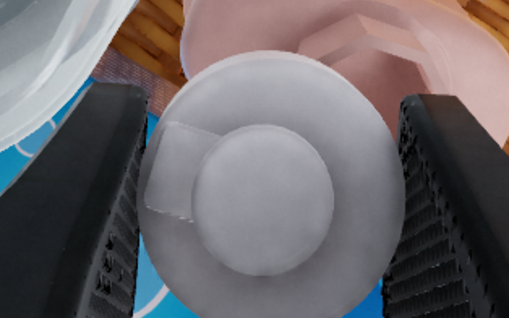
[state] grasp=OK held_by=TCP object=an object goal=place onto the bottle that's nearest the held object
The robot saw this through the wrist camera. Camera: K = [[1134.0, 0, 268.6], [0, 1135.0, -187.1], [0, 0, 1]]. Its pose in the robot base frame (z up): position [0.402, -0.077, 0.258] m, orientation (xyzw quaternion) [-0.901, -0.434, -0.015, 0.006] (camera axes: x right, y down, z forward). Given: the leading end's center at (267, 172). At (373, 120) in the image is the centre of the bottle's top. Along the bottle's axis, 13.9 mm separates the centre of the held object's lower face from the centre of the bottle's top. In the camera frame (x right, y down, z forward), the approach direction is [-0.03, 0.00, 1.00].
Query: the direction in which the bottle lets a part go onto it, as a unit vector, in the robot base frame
[0.00, 0.00, -1.00]
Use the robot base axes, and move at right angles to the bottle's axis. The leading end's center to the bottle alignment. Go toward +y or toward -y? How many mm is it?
11.1 mm +y
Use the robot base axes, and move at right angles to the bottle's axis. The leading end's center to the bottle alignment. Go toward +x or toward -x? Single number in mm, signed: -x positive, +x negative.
-6.9
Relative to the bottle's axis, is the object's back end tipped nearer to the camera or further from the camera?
nearer
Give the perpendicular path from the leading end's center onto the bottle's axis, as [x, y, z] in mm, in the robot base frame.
[6.9, 11.1, 0.0]
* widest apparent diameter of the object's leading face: 249 px
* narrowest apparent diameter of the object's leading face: 239 px
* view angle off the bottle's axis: 17°
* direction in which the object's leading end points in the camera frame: [-0.03, 0.14, 0.99]
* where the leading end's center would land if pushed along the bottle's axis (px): (264, 134)
